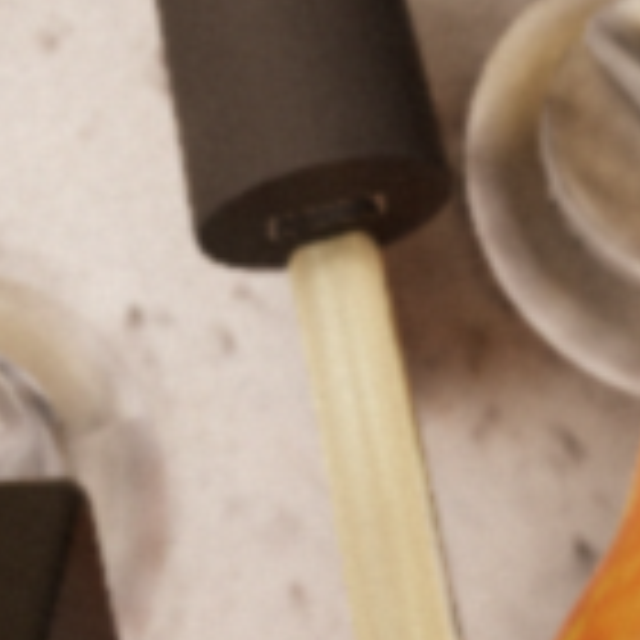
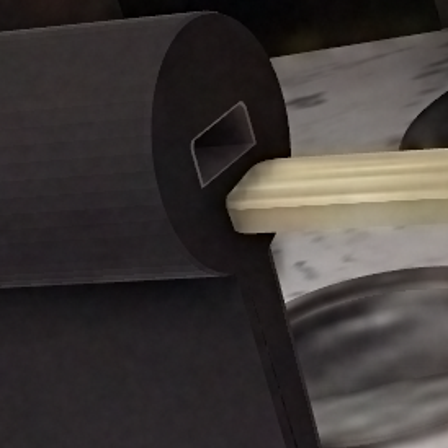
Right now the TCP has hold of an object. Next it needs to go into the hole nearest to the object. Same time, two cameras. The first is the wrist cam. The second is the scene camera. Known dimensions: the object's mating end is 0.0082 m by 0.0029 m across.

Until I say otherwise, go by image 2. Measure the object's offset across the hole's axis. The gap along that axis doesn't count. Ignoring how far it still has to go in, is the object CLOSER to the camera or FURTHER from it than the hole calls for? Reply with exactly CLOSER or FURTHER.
FURTHER

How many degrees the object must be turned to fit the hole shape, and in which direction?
8° clockwise

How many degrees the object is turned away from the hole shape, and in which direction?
8° counterclockwise

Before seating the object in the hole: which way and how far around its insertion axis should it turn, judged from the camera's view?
clockwise 8°

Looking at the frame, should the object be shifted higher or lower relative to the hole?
Higher
